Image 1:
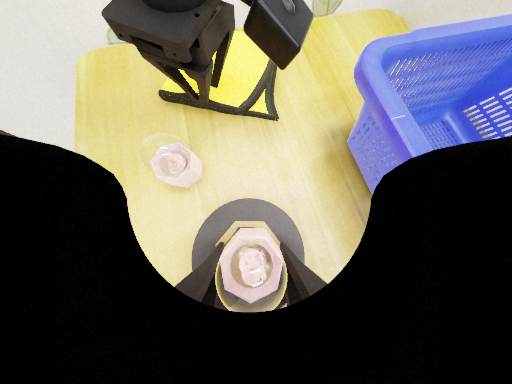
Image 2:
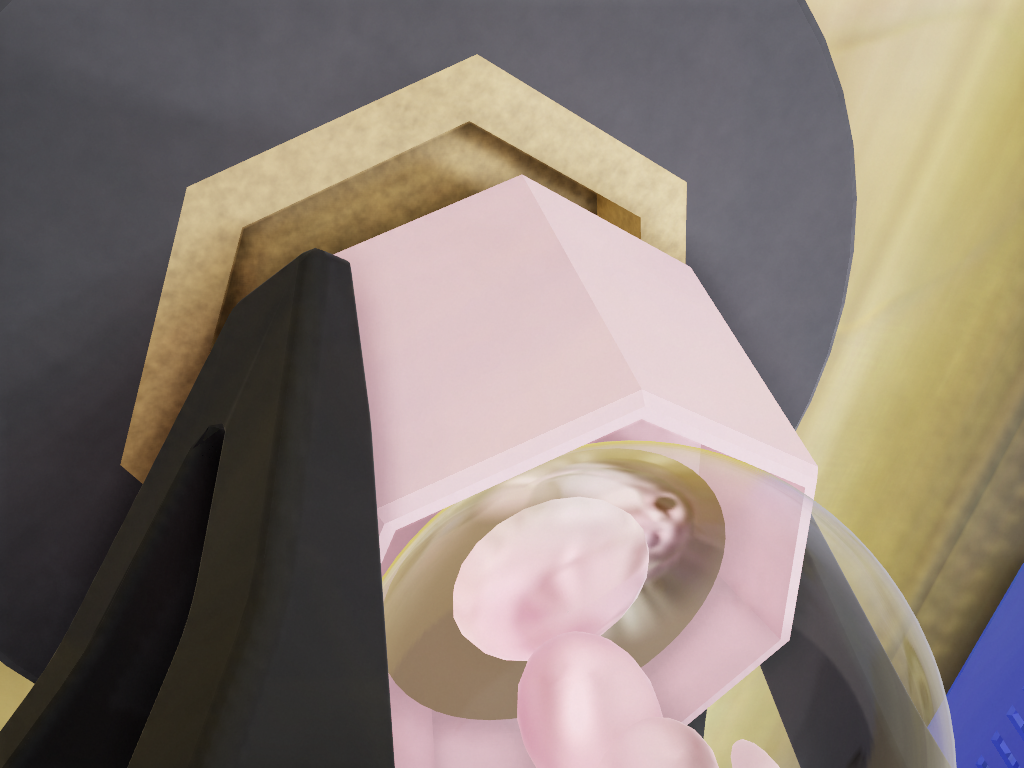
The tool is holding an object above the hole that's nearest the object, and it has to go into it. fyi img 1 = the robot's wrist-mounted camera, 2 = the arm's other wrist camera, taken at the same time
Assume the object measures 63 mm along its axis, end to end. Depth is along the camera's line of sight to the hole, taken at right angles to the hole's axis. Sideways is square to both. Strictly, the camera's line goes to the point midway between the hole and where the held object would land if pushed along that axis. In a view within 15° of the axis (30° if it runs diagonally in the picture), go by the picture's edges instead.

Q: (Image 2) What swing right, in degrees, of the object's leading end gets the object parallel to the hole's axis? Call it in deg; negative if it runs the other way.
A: -6

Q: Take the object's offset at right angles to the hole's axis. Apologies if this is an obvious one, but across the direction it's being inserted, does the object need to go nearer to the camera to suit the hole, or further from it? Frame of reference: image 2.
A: nearer

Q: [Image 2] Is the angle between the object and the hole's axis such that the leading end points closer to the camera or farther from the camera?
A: Closer

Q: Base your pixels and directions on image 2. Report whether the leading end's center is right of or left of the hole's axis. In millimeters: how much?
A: Right, 1.0 mm

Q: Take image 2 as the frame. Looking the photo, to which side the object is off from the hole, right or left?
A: Right
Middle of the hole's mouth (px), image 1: [249, 253]
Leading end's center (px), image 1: [252, 254]
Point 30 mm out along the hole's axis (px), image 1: [249, 258]
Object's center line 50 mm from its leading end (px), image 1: [252, 276]
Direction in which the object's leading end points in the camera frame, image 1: [-0.03, 0.15, 0.99]
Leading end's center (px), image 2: [475, 403]
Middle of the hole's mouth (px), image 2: [439, 371]
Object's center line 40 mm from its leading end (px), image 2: [640, 716]
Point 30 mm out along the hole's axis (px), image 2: [567, 545]
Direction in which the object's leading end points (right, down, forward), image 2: [-0.33, -0.57, 0.76]
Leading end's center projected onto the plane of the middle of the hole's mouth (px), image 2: [459, 381]
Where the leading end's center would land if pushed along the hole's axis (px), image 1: [251, 253]
